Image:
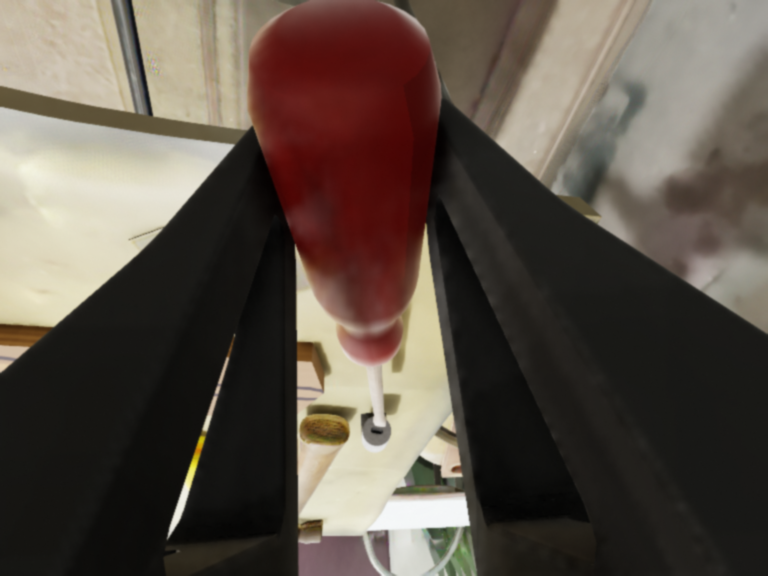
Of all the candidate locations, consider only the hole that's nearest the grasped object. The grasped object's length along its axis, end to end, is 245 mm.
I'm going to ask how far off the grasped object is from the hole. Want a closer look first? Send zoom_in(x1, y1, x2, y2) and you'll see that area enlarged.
zoom_in(330, 390, 430, 490)
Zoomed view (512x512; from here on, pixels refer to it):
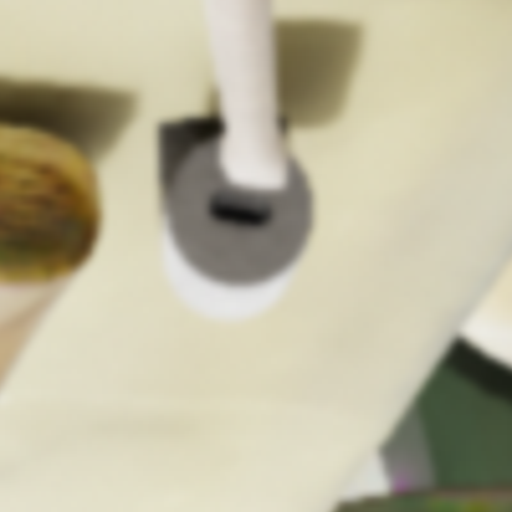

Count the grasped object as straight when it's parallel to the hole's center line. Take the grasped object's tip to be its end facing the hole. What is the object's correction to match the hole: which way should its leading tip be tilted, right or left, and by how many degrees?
Left, 4 degrees

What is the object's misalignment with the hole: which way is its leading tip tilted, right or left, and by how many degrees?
Right, 4 degrees

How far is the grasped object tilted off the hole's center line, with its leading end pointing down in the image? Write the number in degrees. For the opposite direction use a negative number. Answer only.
-1

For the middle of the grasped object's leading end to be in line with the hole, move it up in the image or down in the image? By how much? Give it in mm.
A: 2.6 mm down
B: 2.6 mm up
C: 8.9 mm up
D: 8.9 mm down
B

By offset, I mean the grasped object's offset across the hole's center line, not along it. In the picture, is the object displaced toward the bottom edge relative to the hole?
Yes

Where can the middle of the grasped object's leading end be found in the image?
(257, 181)

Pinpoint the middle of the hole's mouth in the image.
(240, 208)

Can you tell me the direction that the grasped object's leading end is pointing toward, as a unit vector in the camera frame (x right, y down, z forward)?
[0.01, 0.48, 0.87]

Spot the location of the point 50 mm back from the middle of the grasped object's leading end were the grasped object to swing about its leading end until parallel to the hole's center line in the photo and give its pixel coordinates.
(284, 85)

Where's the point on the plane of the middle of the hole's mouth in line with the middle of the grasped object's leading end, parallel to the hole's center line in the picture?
(244, 227)

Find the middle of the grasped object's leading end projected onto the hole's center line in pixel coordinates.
(252, 160)

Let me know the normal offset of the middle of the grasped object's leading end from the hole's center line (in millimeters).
2.7 mm
